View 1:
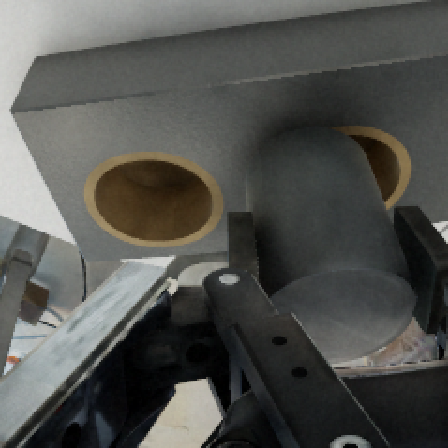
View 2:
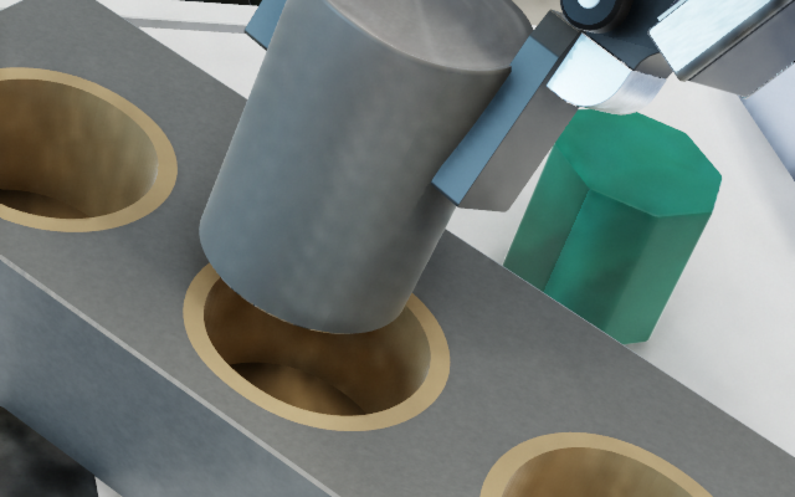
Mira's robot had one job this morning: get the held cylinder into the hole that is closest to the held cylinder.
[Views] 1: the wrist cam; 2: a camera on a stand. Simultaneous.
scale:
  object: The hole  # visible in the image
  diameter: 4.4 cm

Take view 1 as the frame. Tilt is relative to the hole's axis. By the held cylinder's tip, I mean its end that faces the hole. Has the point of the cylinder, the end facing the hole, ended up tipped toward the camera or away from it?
Away from it
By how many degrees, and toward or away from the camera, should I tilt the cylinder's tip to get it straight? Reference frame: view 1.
6 degrees, toward the camera.
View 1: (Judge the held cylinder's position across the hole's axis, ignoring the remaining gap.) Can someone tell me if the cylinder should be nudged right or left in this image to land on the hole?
It should be nudged right.
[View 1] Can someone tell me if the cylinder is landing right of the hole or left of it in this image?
It's landing left of it.
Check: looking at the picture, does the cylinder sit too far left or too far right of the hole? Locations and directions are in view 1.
Too far left
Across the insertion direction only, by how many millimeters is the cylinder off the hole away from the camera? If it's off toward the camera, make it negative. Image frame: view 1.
-9.6 mm
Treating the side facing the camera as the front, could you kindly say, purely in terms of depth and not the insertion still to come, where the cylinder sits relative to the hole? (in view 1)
In front of it
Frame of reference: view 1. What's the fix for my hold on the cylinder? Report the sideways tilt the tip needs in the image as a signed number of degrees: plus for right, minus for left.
3°
